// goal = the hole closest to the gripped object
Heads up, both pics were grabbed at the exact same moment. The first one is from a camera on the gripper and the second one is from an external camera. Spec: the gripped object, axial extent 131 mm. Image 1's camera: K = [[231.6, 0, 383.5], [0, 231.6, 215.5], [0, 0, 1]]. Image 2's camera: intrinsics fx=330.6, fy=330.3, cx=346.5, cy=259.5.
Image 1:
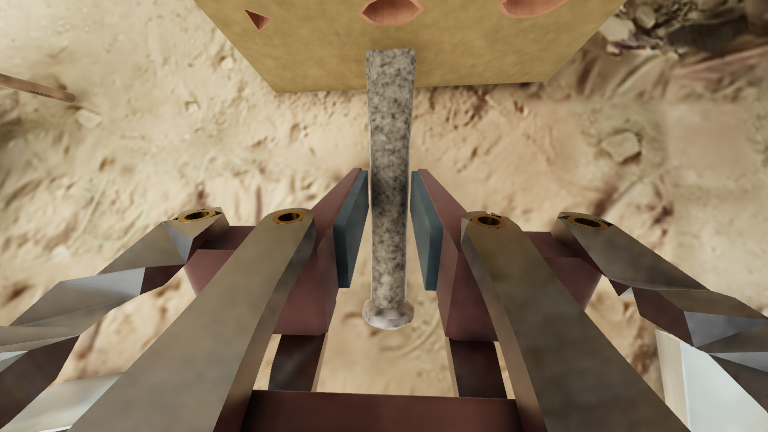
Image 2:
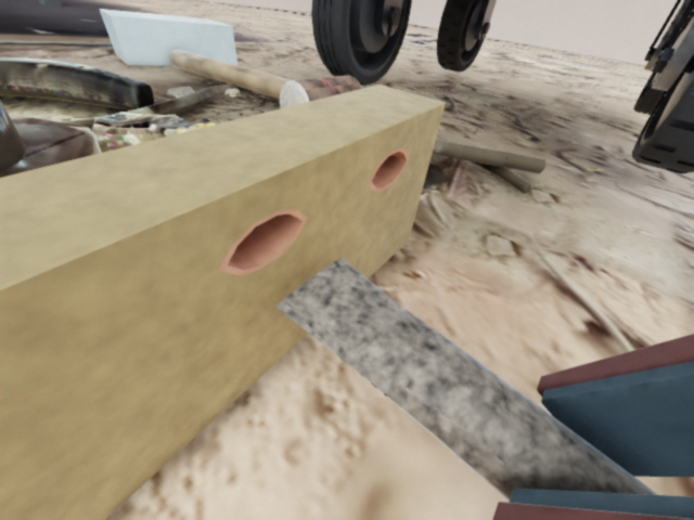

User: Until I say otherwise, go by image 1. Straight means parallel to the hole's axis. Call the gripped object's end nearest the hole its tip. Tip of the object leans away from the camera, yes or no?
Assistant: No
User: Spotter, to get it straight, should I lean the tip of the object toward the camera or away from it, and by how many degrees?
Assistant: Away from the camera, 9°
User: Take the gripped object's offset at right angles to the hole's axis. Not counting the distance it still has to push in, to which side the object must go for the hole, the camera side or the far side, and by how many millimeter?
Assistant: To the camera side, 4.0 mm.
